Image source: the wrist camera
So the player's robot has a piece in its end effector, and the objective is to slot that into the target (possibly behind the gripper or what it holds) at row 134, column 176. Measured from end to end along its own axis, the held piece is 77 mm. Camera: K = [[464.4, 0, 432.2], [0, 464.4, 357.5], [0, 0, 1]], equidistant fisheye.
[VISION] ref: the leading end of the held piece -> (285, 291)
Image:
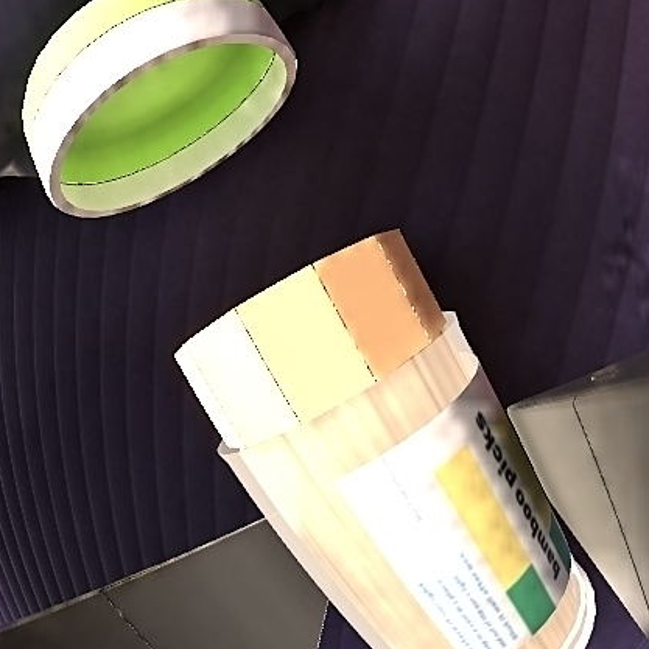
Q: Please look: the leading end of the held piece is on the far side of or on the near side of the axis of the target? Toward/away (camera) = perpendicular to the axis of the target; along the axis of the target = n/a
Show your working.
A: Leading end at (285, 291), target at (176, 134)
Gap along the axis ≈ 31.9 mm
Pushed straight in, it lands at (191, 130)
Its miss has a component of 4.3 px to the far side
Scale that way ≈ 2.65 px/mm
Offset = 4.3 / 2.65 = 1.6 mm
Answer: far side
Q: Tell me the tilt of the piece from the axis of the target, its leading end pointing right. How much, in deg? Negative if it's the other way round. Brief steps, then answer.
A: Leading end at (285, 291)
50 mm back along its center line: (434, 541)
If it were straight, that would be at (448, 532)
The difference has a component of 16.8 px left
At about 5.52 px/mm, that's 16.8 / 5.52 = 3.0 mm
Its back end leans asin(3.0 / 50) = 3° that way, so its leading end points right
Answer: 3
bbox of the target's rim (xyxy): [59, 43, 286, 210]
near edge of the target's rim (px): (141, 73)
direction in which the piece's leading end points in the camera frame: [-0.46, -0.86, -0.21]
